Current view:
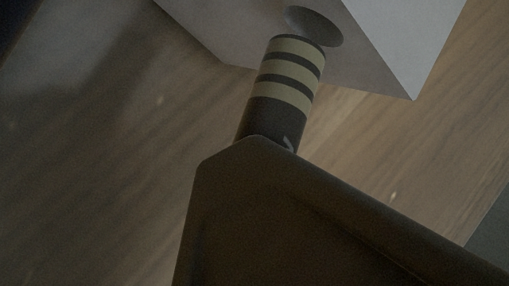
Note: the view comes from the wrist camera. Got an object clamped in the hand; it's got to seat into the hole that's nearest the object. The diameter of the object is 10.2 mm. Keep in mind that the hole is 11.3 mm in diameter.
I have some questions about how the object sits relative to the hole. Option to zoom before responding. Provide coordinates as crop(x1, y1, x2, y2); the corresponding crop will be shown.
crop(170, 0, 370, 200)
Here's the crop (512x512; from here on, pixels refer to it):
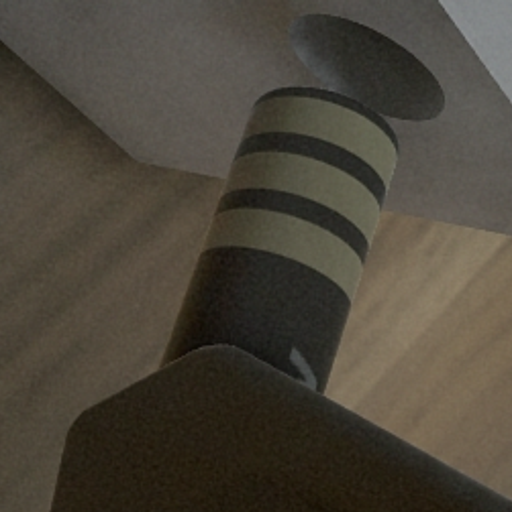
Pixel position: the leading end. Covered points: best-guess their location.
(330, 115)
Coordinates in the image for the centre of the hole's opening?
(365, 69)
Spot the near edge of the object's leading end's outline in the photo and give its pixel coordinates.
(348, 78)
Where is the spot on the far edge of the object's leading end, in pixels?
(313, 149)
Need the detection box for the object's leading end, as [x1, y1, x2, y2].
[257, 69, 405, 157]
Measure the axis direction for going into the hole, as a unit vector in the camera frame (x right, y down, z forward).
[0.48, -0.86, 0.15]
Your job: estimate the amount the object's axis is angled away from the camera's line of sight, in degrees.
60
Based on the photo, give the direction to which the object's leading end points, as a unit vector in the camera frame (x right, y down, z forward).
[0.31, -0.90, 0.30]
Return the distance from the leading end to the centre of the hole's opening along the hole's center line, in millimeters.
3
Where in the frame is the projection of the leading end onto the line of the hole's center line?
(343, 108)
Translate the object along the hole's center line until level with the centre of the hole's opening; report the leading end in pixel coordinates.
(351, 78)
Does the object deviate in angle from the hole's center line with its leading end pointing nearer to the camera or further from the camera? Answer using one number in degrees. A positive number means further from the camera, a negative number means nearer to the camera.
9
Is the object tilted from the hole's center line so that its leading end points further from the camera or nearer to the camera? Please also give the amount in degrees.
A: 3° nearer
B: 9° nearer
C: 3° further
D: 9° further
D
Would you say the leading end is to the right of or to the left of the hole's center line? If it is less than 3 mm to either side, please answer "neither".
neither
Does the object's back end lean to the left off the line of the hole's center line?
No
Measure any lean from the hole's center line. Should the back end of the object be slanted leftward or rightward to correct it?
It should be slanted leftward.
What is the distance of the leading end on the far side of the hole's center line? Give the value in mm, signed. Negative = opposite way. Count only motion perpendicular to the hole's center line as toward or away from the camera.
2
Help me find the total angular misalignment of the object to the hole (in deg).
13
